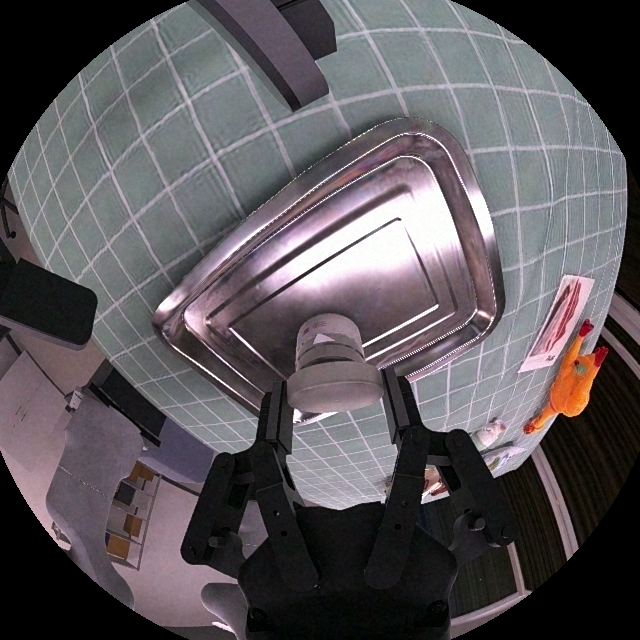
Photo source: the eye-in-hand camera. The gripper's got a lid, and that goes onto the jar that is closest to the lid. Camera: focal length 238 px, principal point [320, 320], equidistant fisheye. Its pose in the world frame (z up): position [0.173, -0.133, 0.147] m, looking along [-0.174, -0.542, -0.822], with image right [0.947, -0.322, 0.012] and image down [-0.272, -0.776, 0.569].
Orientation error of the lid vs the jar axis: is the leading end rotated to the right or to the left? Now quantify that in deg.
Left, 1.4°
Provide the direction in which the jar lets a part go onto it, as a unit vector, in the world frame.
[0.00, 0.00, -1.00]
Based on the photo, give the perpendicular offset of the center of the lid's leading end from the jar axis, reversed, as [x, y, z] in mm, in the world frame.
[-4.9, -12.1, 0.0]
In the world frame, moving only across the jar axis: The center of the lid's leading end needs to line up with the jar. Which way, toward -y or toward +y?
-y
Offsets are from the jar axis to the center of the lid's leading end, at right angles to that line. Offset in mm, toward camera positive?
12.9 mm
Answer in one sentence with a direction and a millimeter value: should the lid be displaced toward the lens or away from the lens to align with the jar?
It should be displaced 12.9 mm away from the lens.
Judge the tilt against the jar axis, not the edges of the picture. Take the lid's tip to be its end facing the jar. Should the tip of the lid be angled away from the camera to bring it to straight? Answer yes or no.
yes
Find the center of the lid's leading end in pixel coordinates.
[334, 381]
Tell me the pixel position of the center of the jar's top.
[331, 382]
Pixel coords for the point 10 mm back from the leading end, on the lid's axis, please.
[336, 398]
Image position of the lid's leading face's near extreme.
[333, 361]
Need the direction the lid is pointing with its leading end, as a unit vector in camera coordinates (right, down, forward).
[-0.06, -0.80, 0.59]
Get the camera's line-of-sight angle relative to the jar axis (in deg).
49.7°
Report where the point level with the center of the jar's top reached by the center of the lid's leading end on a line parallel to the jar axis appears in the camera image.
[333, 368]
